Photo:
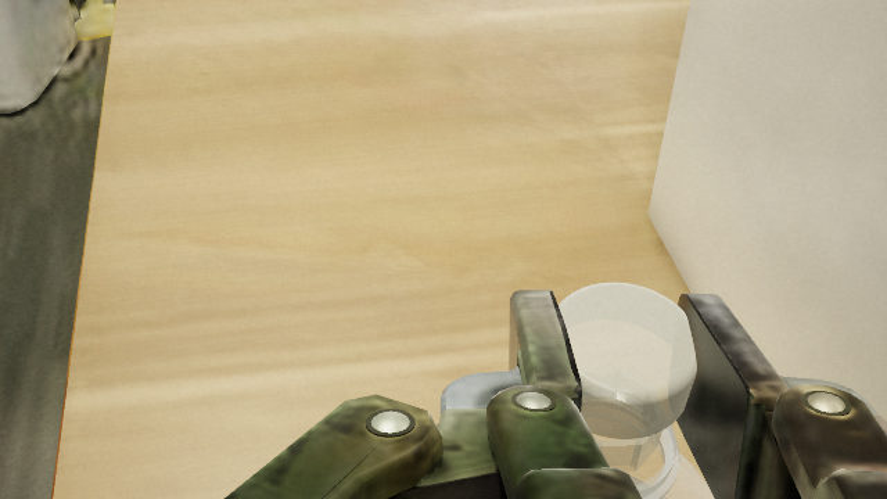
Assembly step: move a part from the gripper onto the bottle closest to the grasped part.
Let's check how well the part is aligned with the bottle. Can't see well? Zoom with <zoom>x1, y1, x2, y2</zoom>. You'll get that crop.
<zoom>480, 209, 770, 499</zoom>
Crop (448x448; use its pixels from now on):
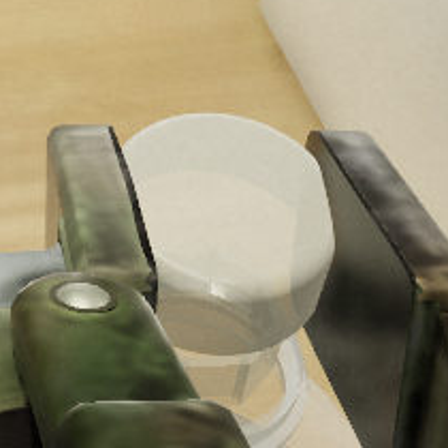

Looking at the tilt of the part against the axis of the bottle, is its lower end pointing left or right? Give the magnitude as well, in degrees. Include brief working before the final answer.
Lower end at (208, 258)
10 mm back along its center line: (222, 201)
If it were straight, that would be at (221, 195)
The difference has a component of 2.2 px right
At about 9.53 px/mm, that's 2.2 / 9.53 = 0.2 mm
Its upper end leans asin(0.2 / 10) = 1° that way, so its lower end points left
Final answer: Left, 1 deg

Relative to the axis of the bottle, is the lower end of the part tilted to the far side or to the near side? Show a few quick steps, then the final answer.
If it were straight, the part would be seen about 43° from end-on
It's seen about 38° from end-on
Its upper end leans 43 - 38 = 5° to the near side, so its lower end points to the far side
Final answer: Far side

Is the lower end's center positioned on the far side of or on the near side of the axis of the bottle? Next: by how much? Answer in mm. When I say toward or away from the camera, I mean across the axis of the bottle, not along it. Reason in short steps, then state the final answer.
Lower end at (208, 258), bottle at (201, 302)
Gap along the axis ≈ 13.9 mm
Pushed straight on, it lands at (192, 338)
Its miss has a component of 36.8 px to the near side
Scale that way ≈ 6.44 px/mm
Offset = 36.8 / 6.44 = 5.7 mm
Final answer: Near side, 5.7 mm

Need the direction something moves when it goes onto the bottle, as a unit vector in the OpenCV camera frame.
[-0.02, 0.76, 0.65]

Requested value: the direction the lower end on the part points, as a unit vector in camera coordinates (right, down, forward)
[-0.02, 0.70, 0.72]

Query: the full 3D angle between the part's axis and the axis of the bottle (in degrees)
5 deg
